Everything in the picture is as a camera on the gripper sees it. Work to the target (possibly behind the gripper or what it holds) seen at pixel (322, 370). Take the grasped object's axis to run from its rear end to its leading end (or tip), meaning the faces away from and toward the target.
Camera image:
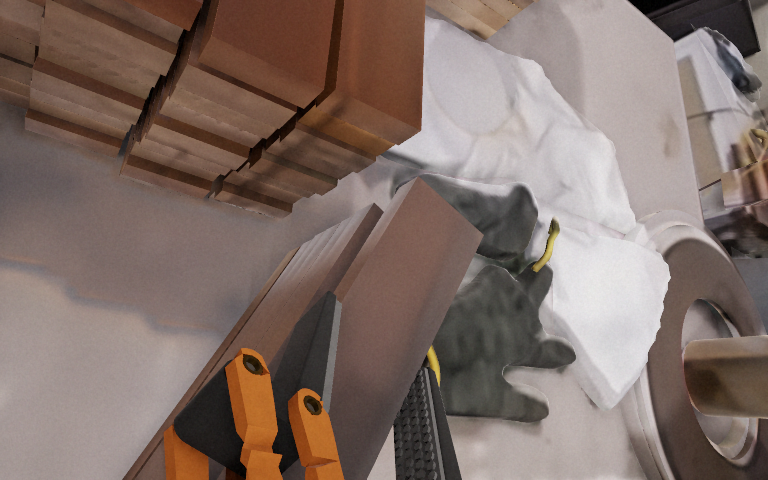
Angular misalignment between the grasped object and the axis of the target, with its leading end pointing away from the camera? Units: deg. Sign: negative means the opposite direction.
+5.9

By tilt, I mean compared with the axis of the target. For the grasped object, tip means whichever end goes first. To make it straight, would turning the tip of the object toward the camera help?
Yes

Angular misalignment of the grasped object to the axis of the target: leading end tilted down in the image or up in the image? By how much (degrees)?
0.6 degrees up

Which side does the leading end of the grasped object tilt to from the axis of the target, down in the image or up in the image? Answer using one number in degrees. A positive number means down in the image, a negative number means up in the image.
-0.6

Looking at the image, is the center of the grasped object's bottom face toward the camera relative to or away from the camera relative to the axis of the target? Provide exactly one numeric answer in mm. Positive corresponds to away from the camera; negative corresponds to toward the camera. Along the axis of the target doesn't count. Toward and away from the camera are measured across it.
+4.7

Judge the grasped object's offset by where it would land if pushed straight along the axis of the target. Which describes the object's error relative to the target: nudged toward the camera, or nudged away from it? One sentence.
It's nudged away from the camera.

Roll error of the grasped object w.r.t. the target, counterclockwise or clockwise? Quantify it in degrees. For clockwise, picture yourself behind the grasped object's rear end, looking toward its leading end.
1.3 degrees counterclockwise

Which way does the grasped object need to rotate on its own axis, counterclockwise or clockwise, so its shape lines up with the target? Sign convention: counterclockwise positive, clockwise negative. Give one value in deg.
-1.3
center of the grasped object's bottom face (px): [347, 365]
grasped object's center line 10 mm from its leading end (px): [358, 364]
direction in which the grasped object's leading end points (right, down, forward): [-0.49, 0.23, 0.84]
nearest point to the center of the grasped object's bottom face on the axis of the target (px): [338, 369]
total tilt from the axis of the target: 6.0 degrees
